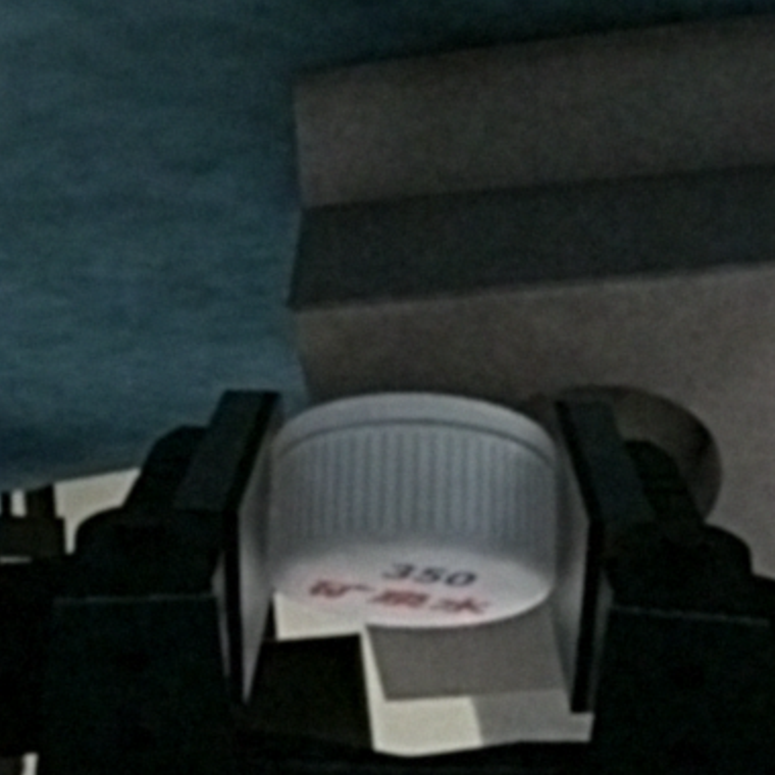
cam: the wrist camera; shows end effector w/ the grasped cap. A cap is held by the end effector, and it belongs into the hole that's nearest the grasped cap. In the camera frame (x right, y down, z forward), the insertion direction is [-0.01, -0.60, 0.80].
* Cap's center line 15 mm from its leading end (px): [411, 575]
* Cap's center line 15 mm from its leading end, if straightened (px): [412, 548]
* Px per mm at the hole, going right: 7.2
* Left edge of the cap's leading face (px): [276, 454]
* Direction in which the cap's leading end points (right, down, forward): [0.01, -0.86, 0.51]
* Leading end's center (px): [414, 453]
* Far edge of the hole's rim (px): [585, 579]
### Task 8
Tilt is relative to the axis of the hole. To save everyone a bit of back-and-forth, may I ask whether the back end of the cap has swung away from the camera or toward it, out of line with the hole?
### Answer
Away
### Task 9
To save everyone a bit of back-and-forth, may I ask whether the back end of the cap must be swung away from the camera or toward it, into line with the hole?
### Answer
Toward
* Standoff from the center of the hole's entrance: 15.8 mm
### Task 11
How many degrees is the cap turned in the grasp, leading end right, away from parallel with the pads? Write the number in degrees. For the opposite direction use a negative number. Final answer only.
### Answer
0
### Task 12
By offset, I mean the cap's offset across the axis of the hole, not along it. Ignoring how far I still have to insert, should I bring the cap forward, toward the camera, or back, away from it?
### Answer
I should bring it back.
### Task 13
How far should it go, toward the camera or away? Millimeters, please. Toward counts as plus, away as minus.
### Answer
-24.0 mm
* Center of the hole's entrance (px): [585, 489]
